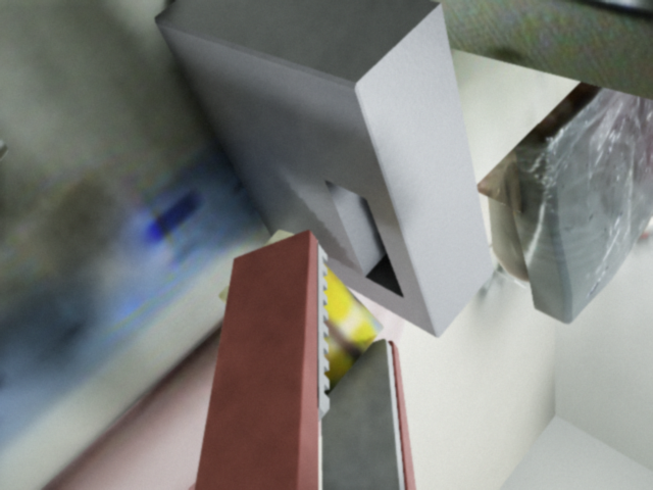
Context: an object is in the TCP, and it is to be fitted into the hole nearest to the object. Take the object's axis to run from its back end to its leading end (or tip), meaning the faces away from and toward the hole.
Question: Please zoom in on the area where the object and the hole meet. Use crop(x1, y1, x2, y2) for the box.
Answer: crop(240, 110, 470, 340)
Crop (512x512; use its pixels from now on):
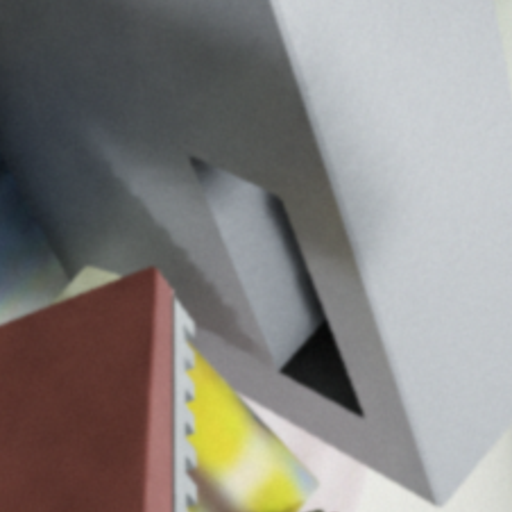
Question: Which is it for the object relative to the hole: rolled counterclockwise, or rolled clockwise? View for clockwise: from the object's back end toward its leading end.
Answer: counterclockwise
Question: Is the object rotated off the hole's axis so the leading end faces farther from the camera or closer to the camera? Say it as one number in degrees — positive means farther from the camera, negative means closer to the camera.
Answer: -7
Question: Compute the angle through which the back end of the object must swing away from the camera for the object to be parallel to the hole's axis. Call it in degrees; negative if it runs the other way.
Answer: -7
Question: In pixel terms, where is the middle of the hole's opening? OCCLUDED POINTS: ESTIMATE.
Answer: [281, 294]
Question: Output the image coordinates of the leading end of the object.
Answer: [208, 376]
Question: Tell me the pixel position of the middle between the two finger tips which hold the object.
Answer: [181, 445]
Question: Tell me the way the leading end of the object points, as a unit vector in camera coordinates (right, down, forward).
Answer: [0.64, -0.73, 0.22]
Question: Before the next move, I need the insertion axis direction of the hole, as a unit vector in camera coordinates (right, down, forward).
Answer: [0.65, -0.68, 0.33]
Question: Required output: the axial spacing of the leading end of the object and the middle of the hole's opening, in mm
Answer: 12.8 mm
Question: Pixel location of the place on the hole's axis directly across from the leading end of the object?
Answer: [207, 373]
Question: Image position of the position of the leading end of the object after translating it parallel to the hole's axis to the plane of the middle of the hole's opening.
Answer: [282, 296]
